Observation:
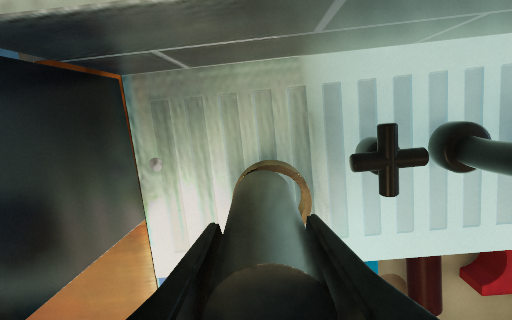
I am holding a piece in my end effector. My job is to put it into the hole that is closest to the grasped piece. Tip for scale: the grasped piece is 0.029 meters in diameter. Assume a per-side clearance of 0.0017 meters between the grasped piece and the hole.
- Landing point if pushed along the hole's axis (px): x=262, y=197

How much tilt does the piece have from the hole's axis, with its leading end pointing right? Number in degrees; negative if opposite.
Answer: -1

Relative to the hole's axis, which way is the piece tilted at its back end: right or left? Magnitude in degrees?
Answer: 1° right
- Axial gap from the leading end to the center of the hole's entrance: 2 mm

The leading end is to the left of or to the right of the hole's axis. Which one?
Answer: Left

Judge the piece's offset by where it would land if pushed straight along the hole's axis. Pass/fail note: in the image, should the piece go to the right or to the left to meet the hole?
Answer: To the right
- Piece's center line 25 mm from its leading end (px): x=263, y=216

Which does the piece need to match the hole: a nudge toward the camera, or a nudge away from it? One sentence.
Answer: It needs a nudge away from the camera.

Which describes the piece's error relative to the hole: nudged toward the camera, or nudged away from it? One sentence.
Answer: It's nudged toward the camera.
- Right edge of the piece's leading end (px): x=292, y=196
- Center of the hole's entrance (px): x=271, y=204
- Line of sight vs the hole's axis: 18°
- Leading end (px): x=262, y=198
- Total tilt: 1°
